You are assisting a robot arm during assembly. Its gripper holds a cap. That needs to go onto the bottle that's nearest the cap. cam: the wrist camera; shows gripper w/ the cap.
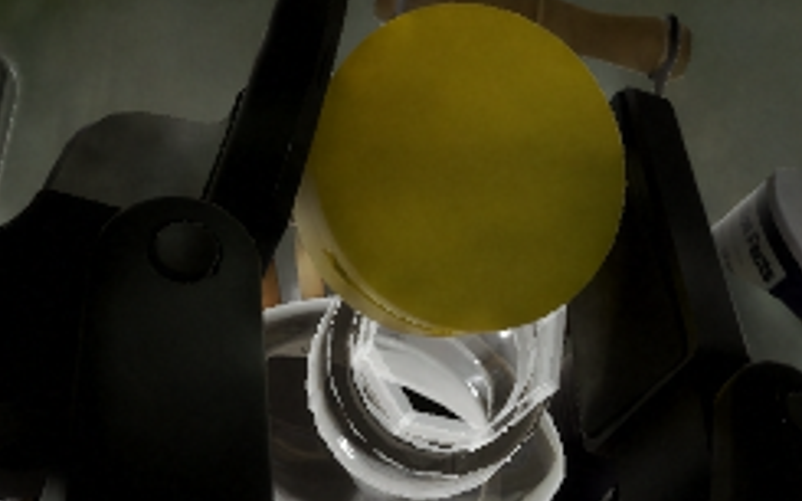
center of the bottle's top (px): (468, 324)
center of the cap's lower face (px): (436, 182)
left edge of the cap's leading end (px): (289, 167)
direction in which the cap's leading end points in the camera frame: [-0.33, 0.32, 0.89]
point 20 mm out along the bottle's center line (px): (505, 285)
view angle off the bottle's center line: 18°
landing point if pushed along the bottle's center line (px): (402, 245)
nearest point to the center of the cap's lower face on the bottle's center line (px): (515, 275)
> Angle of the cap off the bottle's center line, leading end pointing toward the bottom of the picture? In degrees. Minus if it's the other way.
-11
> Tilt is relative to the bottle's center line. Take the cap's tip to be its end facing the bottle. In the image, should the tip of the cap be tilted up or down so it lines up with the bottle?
down
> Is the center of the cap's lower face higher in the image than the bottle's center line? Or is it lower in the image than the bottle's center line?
higher
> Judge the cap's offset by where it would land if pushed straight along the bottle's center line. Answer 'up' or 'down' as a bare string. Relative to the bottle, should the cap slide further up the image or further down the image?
down
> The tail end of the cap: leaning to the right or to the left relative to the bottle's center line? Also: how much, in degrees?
right, 6°
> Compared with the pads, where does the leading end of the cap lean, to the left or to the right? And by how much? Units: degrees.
right, 1°
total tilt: 12°
